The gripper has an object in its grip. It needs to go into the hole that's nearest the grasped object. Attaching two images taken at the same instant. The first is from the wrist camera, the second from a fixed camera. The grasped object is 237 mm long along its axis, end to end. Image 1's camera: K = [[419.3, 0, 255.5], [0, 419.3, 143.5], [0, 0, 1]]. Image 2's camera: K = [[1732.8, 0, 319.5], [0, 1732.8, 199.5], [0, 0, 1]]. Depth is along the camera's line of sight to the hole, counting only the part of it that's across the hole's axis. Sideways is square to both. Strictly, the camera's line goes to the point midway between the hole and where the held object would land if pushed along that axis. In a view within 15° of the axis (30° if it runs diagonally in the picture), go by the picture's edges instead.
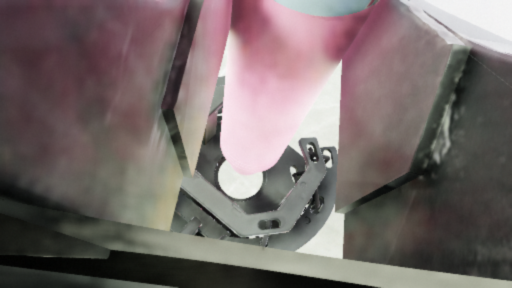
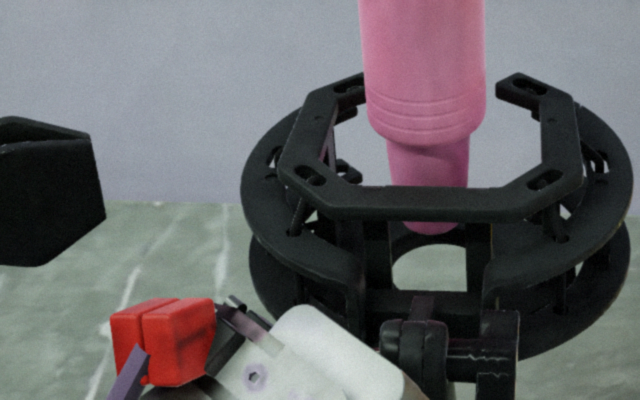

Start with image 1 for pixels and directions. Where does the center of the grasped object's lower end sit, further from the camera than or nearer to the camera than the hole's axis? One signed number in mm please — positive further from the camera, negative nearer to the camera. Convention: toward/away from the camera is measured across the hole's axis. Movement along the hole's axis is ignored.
5.1
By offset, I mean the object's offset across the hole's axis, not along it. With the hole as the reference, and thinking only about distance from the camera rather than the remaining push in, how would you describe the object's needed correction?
Closer to the camera
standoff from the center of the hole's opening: 11.2 mm
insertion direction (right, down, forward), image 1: [-0.14, 0.33, 0.94]
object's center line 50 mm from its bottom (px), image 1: (255, 133)
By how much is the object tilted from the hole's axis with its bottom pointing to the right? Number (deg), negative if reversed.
1
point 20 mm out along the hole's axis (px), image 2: (436, 203)
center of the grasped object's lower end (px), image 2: (431, 219)
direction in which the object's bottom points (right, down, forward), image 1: [-0.12, 0.32, 0.94]
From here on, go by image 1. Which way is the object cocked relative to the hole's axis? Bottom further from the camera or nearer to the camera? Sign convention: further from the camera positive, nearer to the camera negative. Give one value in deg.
1
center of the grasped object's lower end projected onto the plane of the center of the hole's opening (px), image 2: (432, 250)
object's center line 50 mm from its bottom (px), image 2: (424, 68)
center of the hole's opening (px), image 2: (438, 261)
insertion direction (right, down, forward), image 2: [0.06, 0.81, 0.58]
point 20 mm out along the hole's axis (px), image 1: (244, 166)
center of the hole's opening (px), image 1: (240, 175)
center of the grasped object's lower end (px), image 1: (245, 162)
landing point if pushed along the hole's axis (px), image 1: (243, 167)
